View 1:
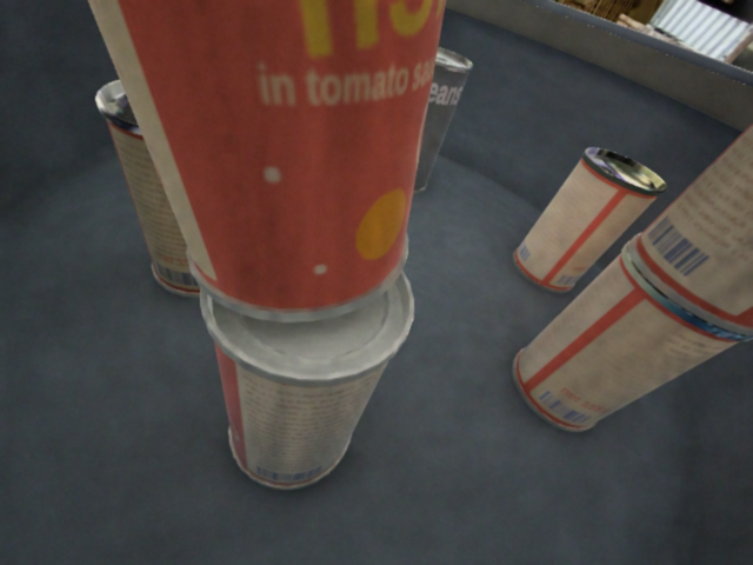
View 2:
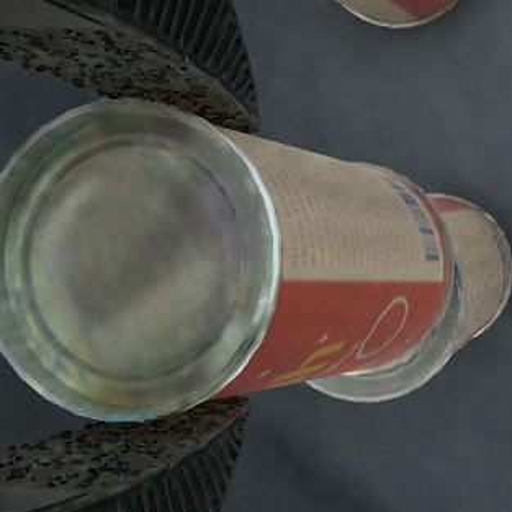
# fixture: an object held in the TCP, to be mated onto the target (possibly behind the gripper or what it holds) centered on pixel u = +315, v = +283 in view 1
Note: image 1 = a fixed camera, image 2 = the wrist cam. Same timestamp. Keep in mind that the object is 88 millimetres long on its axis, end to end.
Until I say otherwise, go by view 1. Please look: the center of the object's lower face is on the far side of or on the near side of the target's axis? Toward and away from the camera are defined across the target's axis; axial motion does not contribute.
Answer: far side
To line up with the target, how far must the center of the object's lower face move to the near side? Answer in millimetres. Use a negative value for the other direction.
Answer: 7.6
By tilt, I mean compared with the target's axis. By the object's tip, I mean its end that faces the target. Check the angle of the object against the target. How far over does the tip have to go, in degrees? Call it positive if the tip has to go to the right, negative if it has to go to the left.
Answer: -9.0°
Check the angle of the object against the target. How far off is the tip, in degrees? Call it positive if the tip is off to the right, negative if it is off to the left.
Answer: +9.0°
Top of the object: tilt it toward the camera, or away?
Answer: Toward
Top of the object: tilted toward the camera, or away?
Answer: Away
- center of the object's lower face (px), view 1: (303, 241)
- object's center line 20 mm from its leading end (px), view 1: (296, 163)
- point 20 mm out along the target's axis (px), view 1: (326, 218)
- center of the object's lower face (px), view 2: (353, 268)
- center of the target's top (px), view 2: (362, 301)
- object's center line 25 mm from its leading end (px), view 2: (305, 266)
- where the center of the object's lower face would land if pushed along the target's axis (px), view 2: (361, 266)
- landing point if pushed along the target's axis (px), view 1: (301, 260)
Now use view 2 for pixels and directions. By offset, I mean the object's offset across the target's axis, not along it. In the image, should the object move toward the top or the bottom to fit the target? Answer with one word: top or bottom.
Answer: bottom
